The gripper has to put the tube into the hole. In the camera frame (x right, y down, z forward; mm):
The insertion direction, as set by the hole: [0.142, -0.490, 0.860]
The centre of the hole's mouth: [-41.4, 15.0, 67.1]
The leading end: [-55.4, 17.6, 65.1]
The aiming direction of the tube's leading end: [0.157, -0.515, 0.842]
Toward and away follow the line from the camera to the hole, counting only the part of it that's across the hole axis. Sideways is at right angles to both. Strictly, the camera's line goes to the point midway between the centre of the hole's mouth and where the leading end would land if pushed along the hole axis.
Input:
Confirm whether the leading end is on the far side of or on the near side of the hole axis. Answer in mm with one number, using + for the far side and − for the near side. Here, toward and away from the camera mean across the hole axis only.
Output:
+11.0
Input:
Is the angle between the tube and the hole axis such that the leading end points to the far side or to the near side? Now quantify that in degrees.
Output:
near side, 2°
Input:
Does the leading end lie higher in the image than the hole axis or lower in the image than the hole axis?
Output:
higher
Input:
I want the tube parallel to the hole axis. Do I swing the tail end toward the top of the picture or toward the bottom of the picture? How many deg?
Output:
up, 1°
